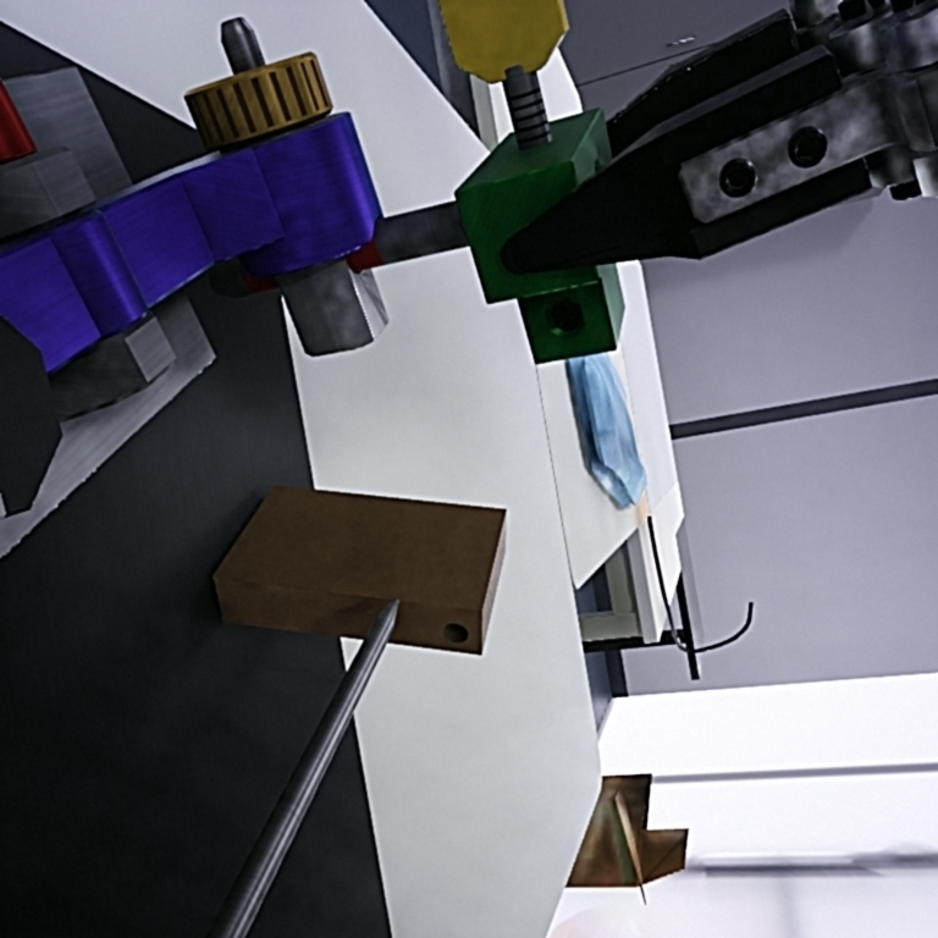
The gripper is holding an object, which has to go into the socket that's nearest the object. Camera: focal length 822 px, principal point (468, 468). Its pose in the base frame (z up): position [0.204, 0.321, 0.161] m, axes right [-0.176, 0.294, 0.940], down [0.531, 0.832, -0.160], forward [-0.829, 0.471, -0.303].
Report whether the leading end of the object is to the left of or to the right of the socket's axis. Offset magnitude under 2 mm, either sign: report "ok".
Left
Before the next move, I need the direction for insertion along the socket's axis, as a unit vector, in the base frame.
[-1.00, 0.00, 0.00]
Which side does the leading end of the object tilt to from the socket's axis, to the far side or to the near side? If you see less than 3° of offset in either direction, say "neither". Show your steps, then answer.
Leading end at (396, 600)
50 mm back along its center line: (325, 739)
If it were straight, that would be at (331, 773)
The difference has a component of 26.9 px to the near side
At about 3.25 px/mm, that's 26.9 / 3.25 = 8.3 mm
Its tail end leans asin(8.3 / 50) = 10° that way, so its leading end points to the far side
Final answer: Far side
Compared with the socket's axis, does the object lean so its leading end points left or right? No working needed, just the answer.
Right
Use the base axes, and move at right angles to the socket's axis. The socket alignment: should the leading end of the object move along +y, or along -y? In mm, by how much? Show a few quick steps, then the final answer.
Move right ≈ 16.6 mm, along [0.00, 0.53, 0.85]
Move to the far side ≈ 12.3 mm, along [0.00, 0.85, -0.53]
y: 16.6 × 0.53 + 12.3 × 0.85 = 19.3 mm
Final answer: 19.3 mm +y
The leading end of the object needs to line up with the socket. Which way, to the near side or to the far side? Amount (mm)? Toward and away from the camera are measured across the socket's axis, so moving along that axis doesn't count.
12.3 mm to the far side
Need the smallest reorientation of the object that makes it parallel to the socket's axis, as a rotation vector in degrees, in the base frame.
[0, 2, 10]
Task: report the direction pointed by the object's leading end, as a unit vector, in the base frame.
[-0.98, 0.17, -0.04]
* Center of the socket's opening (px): (455, 633)
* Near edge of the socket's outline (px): (458, 624)
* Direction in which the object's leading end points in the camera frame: [0.18, -0.38, 0.91]
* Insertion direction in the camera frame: [0.18, -0.53, 0.83]
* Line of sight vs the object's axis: 35°
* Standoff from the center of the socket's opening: 7.8 mm
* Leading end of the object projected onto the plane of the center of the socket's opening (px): (404, 579)
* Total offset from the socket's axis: 20.6 mm
